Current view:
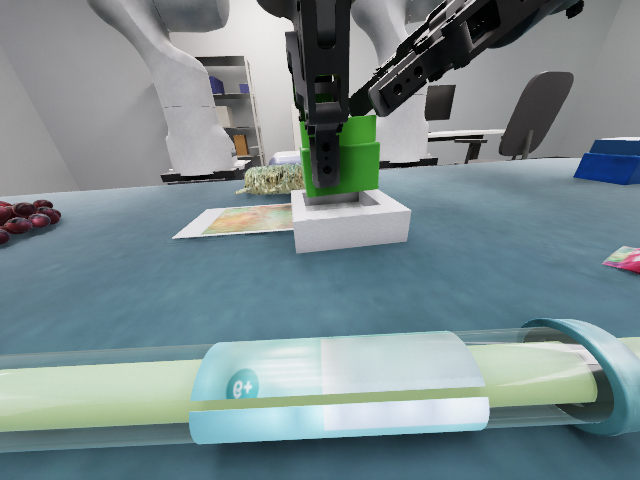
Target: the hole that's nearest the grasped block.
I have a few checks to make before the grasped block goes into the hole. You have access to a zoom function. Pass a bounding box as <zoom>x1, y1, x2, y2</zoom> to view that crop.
<zoom>250, 100, 390, 240</zoom>
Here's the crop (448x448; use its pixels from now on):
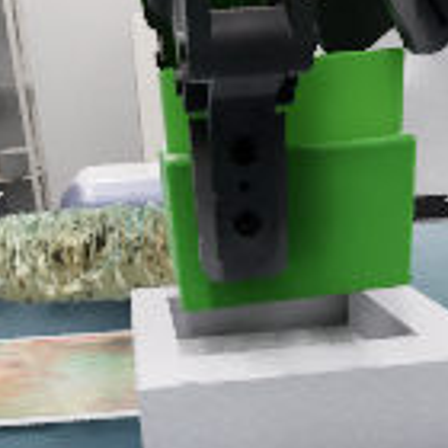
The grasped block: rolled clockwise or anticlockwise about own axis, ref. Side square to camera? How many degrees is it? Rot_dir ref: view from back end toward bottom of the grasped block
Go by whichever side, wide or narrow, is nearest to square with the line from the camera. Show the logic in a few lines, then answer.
Across its bottom, its midline runs from [175, 282] to [375, 259]
Square to the camera, that would run from [176, 277] to [380, 263]
So it's rolled about 10° anticlockwise
Final answer: 10 deg anticlockwise
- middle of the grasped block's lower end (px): [276, 270]
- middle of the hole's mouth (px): [277, 313]
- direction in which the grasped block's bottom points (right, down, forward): [0.08, 0.87, 0.48]
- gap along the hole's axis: 12.4 mm
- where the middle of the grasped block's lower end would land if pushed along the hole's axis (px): [277, 310]
